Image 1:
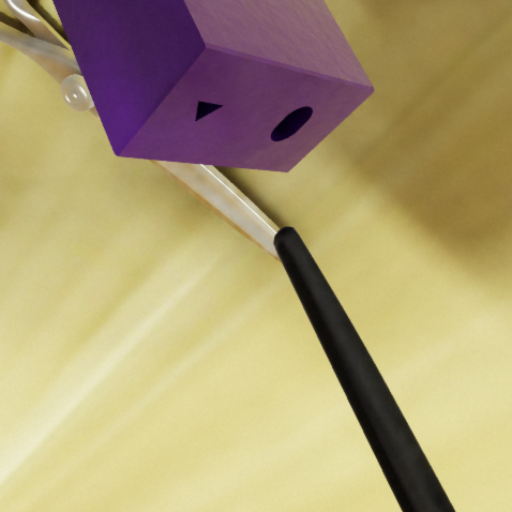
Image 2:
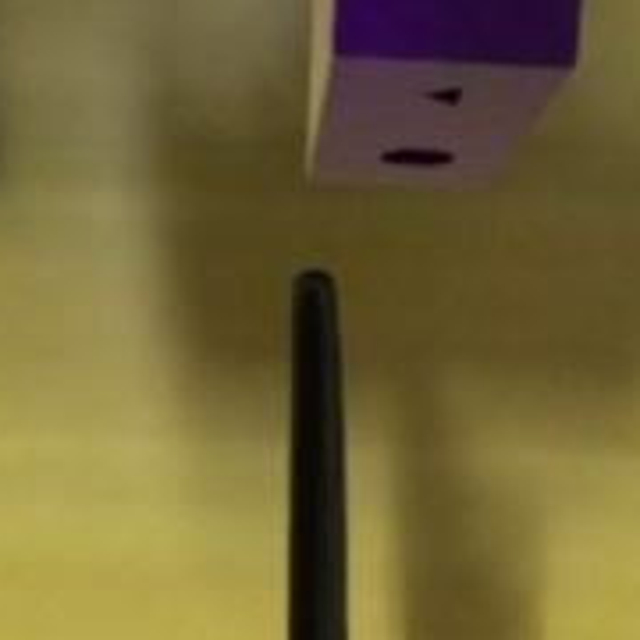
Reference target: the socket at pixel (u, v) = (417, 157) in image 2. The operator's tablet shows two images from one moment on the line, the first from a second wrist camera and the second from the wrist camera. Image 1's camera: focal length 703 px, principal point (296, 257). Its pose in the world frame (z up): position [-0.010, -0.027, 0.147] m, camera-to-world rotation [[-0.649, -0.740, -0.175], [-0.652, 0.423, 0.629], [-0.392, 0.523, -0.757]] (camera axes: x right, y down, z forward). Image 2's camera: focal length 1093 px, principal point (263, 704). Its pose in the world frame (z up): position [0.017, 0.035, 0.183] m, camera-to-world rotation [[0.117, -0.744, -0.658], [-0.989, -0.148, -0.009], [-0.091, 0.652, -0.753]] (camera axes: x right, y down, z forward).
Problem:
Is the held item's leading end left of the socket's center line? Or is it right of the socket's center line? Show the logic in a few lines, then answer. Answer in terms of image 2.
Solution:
Leading end at (313, 270), socket at (417, 157)
Gap along the axis ≈ 11.1 mm
Pushed straight in, it lands at (319, 153)
Its miss has a component of 98.5 px left
Scale that way ≈ 10.04 px/mm
Offset = 98.5 / 10.04 = 9.8 mm
Final answer: Left
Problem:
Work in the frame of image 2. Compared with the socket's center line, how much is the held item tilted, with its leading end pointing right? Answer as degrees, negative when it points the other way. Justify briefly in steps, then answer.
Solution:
Leading end at (313, 270)
30 mm back along its center line: (317, 567)
If it were straight, that would be at (300, 567)
The difference has a component of 16.8 px right
At about 9.47 px/mm, that's 16.8 / 9.47 = 1.8 mm
Its rear end leans asin(1.8 / 30) = 3° that way, so its leading end points left
Final answer: -3
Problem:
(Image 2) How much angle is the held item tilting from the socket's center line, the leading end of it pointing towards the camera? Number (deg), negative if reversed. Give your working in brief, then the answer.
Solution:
If it were straight, the held item would be seen about 77° from end-on
It's seen about 77° from end-on
Its rear end leans 77 - 77 = 0°
Final answer: 0
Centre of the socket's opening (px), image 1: (291, 124)
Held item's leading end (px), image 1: (280, 230)
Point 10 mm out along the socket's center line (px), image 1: (321, 183)
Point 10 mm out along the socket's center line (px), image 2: (411, 262)
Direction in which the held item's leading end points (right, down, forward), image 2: [-0.02, -0.99, -0.14]
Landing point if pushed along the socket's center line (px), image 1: (250, 166)
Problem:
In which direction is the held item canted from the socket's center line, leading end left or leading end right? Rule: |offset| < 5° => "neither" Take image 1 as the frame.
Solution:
neither
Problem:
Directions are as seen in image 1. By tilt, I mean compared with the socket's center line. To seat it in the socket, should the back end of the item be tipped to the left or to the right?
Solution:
left
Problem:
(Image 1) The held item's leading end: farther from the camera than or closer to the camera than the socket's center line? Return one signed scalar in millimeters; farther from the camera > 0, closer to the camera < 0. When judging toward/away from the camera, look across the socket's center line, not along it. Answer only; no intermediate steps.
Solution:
5.8
